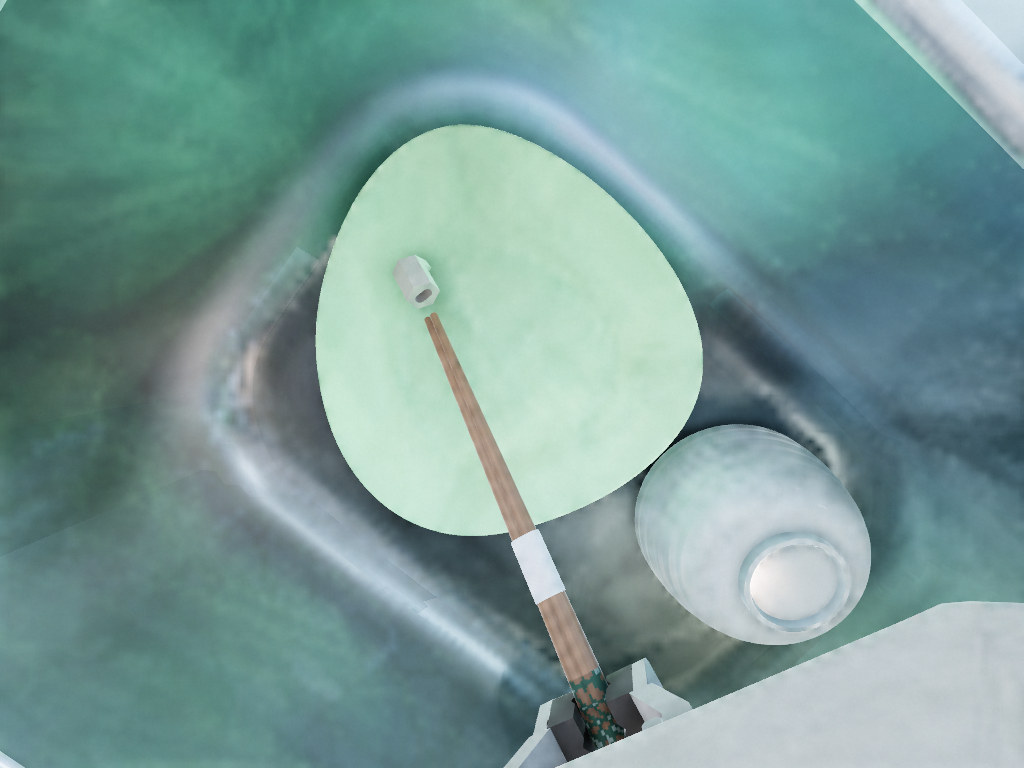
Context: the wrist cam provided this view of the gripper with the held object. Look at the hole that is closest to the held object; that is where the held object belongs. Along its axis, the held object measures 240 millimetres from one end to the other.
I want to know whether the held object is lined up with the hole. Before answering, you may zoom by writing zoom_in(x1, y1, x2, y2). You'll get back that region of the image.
zoom_in(380, 250, 480, 350)
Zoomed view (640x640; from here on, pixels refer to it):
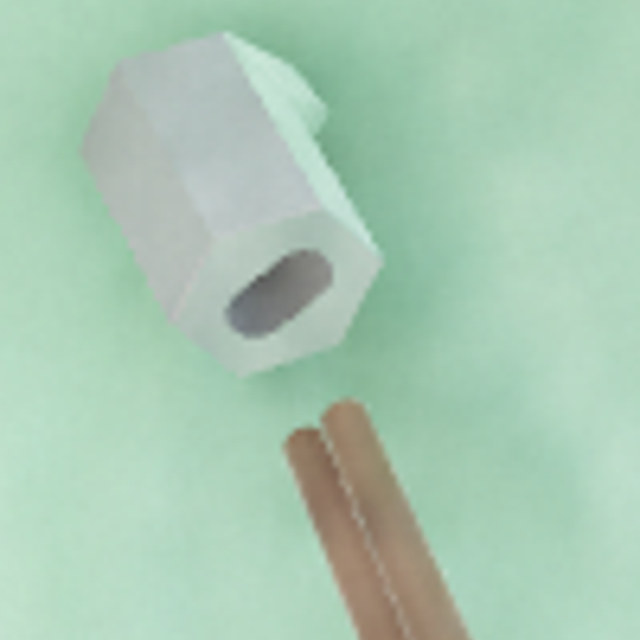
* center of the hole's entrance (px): [279, 294]
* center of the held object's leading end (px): [322, 426]
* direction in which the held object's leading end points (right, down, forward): [-0.39, -0.79, 0.47]
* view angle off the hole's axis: 47°
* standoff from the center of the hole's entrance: 17.8 mm
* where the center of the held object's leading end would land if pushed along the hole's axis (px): [241, 279]

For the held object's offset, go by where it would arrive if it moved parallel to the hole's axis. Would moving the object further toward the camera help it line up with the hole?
No

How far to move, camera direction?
3.6 mm away from the camera.

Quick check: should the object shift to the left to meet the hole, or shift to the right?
It should shift to the right.

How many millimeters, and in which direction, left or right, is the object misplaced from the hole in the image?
2.1 mm, left

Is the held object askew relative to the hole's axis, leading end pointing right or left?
right
